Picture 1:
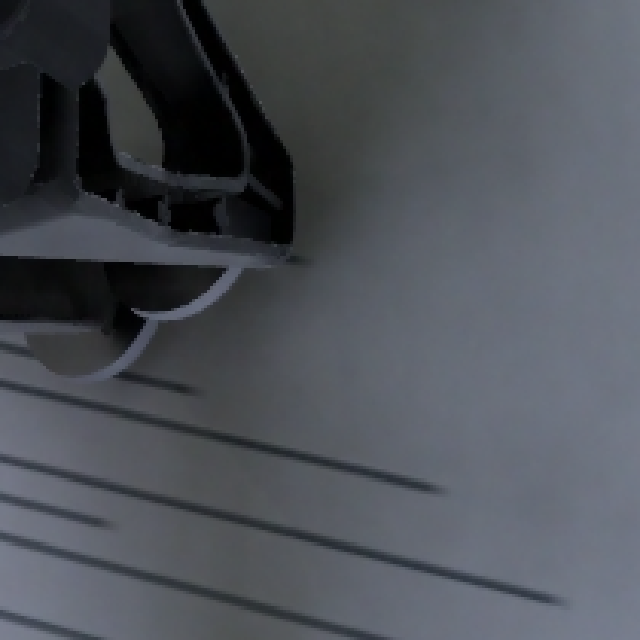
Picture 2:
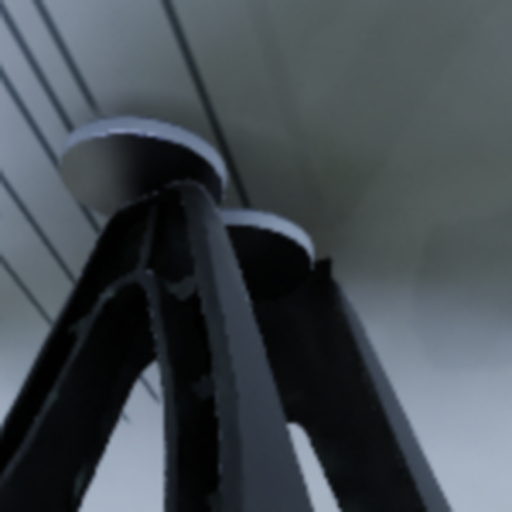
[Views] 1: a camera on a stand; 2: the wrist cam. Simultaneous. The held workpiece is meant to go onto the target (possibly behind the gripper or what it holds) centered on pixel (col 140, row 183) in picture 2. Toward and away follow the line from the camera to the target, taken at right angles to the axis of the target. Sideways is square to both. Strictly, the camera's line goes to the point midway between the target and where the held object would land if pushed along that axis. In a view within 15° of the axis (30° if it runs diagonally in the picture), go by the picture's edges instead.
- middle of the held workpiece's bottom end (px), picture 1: [188, 244]
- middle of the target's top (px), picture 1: [88, 295]
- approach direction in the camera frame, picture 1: [0.62, 0.30, 0.73]
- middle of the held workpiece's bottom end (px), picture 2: [232, 245]
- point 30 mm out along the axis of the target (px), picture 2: [96, 419]
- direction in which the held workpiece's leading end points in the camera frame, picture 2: [0.03, -0.87, 0.49]
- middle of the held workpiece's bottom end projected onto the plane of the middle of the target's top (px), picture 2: [233, 239]
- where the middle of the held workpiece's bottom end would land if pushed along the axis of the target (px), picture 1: [193, 246]
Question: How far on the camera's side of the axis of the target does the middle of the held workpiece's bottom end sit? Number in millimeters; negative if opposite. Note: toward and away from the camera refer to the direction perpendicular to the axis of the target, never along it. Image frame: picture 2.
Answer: -9.3
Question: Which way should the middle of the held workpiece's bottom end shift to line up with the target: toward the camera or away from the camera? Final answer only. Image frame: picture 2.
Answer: toward
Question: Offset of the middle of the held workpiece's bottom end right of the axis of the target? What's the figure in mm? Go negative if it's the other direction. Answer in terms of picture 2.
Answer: 12.2
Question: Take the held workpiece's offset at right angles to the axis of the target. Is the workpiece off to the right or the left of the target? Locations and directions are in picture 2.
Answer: It's off to the right.
